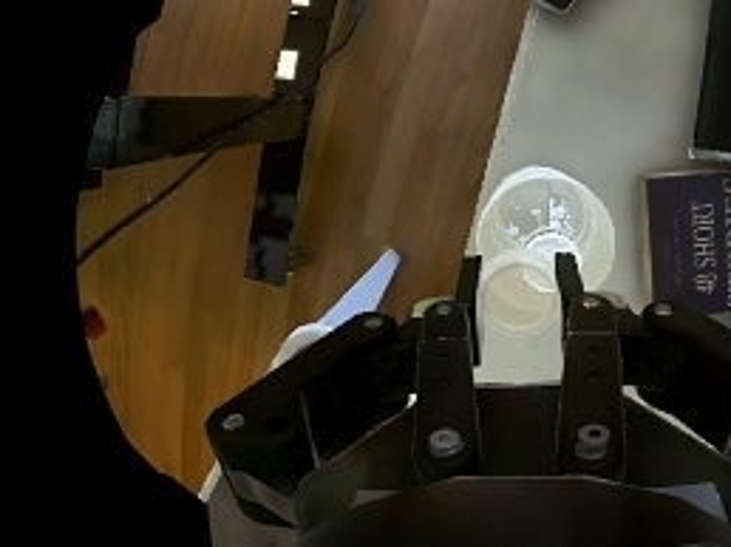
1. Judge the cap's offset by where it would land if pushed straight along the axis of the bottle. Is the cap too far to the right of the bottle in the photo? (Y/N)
N
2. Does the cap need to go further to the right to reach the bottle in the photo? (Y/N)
Y
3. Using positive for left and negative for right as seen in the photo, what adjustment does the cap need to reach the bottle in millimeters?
-12.2 mm
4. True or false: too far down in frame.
True
